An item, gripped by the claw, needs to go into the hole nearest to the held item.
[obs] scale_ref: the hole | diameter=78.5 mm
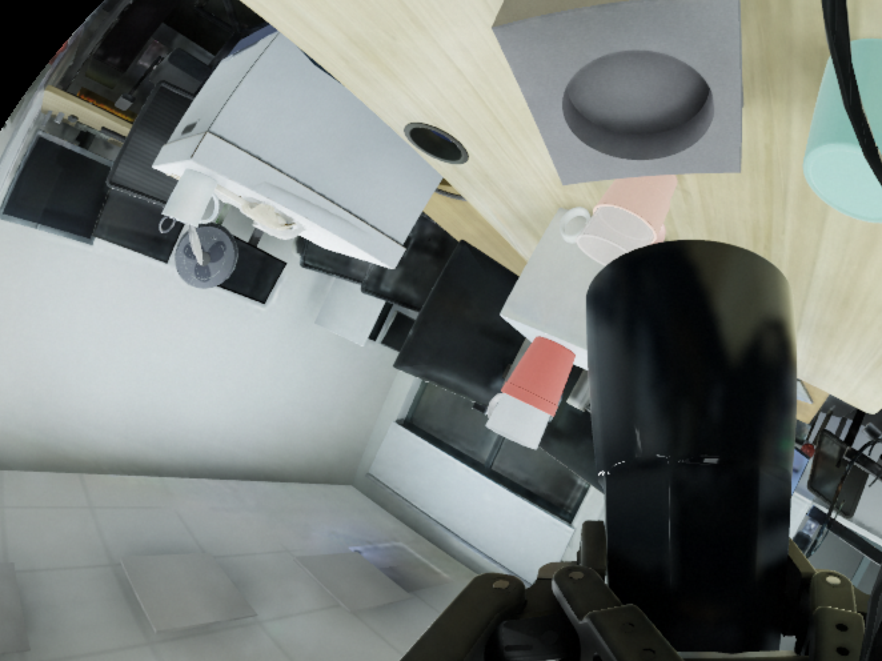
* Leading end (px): (689, 305)
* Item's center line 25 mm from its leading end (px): (692, 364)
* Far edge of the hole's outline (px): (642, 160)
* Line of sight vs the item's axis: 56°
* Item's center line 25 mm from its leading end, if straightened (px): (691, 365)
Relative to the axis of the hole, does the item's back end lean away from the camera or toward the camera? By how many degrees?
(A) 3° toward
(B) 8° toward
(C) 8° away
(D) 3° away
A
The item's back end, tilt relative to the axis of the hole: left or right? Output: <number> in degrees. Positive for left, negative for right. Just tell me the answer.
-1
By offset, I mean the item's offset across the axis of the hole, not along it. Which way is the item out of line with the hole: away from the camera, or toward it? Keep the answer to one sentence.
It is out of line toward the camera.
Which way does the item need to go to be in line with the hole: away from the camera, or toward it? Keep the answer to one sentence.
It needs to go away from the camera.
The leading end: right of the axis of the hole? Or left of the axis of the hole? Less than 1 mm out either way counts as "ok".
Right
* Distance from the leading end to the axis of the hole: 20.5 mm
